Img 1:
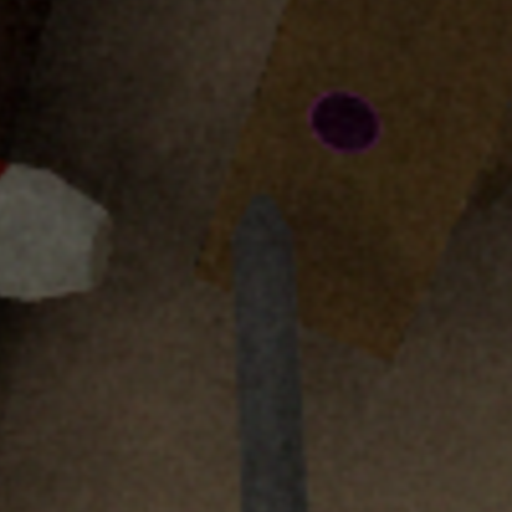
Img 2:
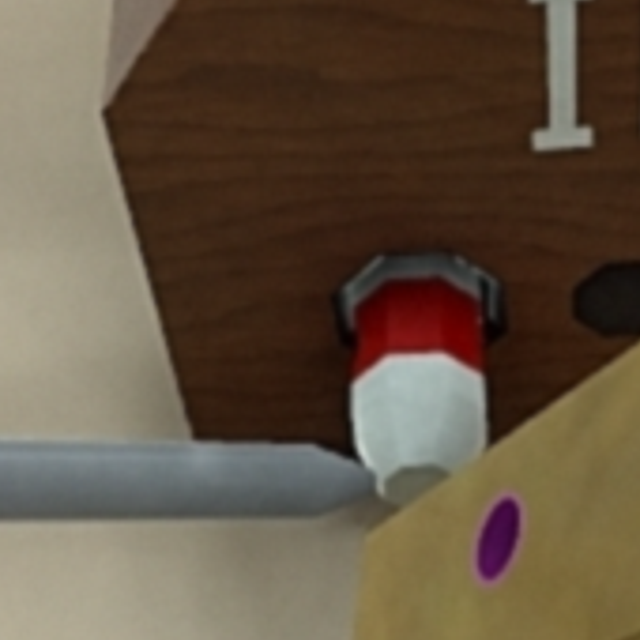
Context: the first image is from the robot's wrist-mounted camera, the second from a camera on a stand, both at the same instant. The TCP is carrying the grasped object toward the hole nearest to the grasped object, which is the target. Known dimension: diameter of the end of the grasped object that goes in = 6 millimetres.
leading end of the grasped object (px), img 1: [261, 201]
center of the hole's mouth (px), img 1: [344, 122]
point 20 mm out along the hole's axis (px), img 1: [283, 244]
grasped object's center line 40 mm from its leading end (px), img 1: [273, 479]
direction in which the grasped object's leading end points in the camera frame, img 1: [0.03, -0.74, 0.67]
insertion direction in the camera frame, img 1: [0.36, -0.71, 0.61]
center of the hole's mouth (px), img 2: [498, 538]
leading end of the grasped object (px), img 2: [372, 482]
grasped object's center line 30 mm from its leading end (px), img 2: [22, 480]
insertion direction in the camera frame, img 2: [0.88, 0.25, 0.41]
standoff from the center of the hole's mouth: 8.9 mm
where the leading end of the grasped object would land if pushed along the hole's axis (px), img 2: [468, 512]
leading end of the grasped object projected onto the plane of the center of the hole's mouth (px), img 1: [288, 149]

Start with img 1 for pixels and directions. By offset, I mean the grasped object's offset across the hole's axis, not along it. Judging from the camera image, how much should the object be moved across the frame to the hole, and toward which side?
3.8 mm toward the right

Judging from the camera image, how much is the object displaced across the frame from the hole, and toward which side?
3.8 mm toward the left

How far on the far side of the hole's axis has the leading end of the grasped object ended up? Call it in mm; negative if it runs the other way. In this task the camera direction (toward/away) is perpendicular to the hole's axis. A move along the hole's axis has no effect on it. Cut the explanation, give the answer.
+6.2

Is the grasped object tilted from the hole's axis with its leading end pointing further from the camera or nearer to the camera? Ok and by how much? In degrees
further, 8°

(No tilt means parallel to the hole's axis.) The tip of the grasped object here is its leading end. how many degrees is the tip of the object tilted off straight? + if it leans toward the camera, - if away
-8°

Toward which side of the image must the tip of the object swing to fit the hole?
Right

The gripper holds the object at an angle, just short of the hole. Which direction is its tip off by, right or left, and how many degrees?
Left, 18 degrees

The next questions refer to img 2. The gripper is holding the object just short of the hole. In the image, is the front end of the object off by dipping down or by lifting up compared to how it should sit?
up

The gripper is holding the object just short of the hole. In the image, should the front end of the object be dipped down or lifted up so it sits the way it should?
down
